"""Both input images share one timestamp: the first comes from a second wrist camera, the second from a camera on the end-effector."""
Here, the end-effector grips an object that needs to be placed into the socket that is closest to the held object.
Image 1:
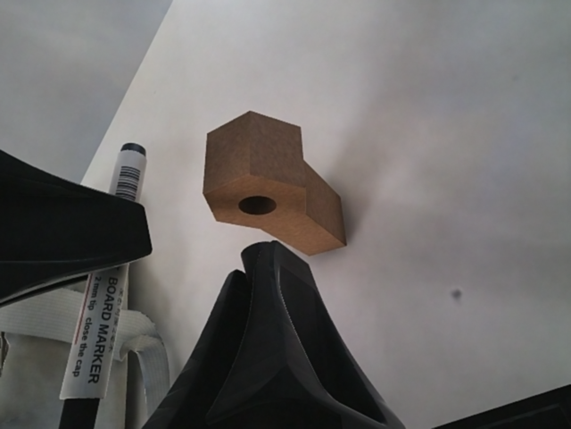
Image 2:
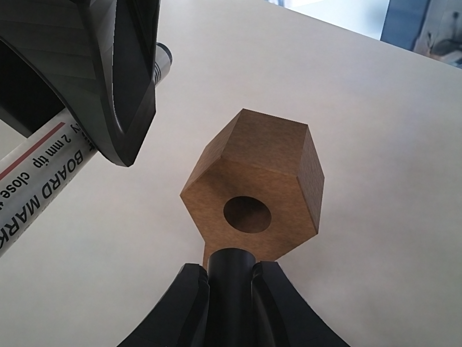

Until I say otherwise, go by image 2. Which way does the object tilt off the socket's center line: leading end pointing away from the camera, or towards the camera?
towards
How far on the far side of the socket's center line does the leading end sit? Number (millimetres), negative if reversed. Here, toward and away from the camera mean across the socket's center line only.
0
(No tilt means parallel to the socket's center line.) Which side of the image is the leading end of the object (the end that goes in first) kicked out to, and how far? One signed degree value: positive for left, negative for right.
14°
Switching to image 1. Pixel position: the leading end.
(257, 250)
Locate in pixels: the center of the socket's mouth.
(257, 205)
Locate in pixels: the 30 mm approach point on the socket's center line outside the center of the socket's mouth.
(258, 271)
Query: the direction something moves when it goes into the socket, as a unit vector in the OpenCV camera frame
[-0.04, -0.88, 0.47]
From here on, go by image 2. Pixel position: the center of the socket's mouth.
(247, 215)
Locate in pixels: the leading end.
(232, 261)
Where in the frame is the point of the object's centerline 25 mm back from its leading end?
(231, 344)
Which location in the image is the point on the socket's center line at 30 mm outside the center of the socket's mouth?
(224, 285)
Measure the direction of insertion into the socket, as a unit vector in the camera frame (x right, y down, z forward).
[0.24, -0.59, 0.77]
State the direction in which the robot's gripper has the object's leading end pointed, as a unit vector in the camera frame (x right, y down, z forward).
[0.01, -0.70, 0.71]
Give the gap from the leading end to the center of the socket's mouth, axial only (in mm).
21 mm
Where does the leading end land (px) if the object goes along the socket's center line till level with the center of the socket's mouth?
(247, 215)
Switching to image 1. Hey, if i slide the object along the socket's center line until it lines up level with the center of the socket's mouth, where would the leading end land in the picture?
(257, 205)
